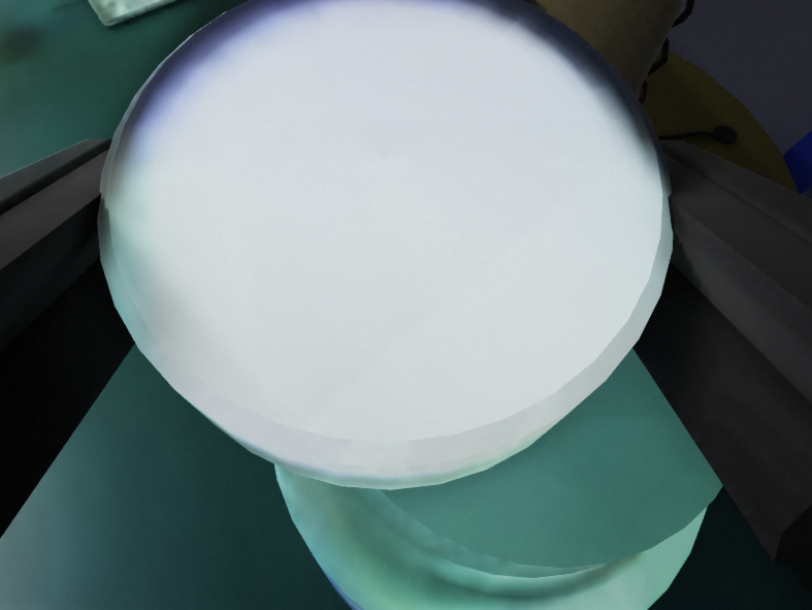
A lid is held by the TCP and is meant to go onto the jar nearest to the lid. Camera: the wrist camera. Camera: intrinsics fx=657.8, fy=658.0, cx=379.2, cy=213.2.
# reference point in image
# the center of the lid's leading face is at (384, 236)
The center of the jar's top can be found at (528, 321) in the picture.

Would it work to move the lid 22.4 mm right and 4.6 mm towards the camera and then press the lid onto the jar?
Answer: Not yet. Tilt the lid's upper end 4.1° away from the camera, pivoting on its leading end. Then make that move, and slide it straight on.
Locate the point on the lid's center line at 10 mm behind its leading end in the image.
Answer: (384, 200)
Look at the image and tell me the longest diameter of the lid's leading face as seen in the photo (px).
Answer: 476
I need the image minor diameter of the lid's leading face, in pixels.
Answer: 429
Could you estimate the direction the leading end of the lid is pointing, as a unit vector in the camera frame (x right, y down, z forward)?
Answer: [0.01, 0.48, 0.88]
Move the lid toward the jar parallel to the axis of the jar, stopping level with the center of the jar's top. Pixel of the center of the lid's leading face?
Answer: (383, 253)
